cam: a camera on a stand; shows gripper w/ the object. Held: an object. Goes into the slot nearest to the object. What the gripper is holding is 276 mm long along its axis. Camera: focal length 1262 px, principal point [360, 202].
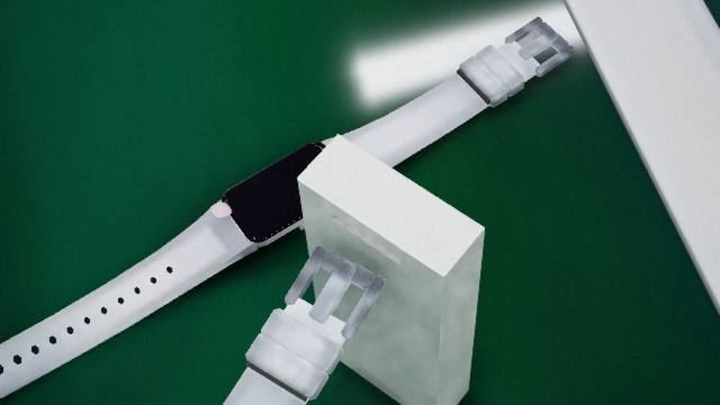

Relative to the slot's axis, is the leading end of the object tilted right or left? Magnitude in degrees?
Left, 8°
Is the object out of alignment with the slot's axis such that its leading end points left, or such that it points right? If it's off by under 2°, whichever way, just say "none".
Left
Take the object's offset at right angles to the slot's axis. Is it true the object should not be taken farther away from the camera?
Yes
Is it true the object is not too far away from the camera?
No
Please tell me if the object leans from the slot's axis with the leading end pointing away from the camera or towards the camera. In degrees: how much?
Towards, 10°
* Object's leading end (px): [353, 261]
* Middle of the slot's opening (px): [365, 237]
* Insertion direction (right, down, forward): [0.62, -0.69, 0.38]
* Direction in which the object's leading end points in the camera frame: [0.54, -0.81, 0.22]
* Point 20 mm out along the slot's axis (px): [315, 295]
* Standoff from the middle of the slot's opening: 4.6 mm
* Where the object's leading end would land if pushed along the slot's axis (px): [364, 248]
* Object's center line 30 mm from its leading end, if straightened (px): [277, 347]
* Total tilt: 12°
